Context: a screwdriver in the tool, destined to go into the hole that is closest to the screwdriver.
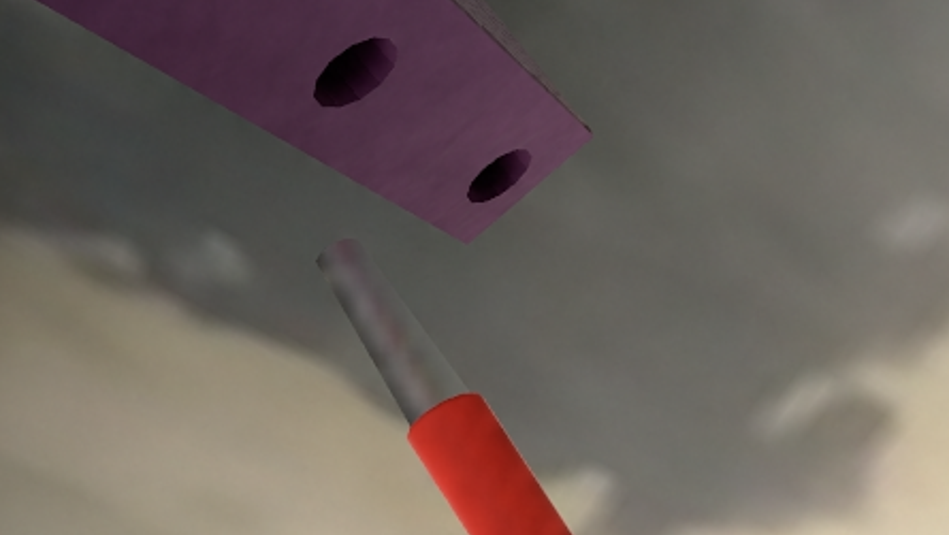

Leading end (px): (337, 251)
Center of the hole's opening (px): (356, 73)
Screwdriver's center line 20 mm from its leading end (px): (489, 486)
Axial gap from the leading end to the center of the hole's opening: 12.1 mm
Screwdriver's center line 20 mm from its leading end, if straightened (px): (514, 470)
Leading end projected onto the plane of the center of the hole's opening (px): (231, 121)
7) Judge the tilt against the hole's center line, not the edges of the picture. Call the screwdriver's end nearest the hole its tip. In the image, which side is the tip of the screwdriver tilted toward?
Right
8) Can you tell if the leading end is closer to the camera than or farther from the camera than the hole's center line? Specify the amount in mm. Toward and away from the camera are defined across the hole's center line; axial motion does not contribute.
Closer, 4.7 mm
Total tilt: 5.8 degrees
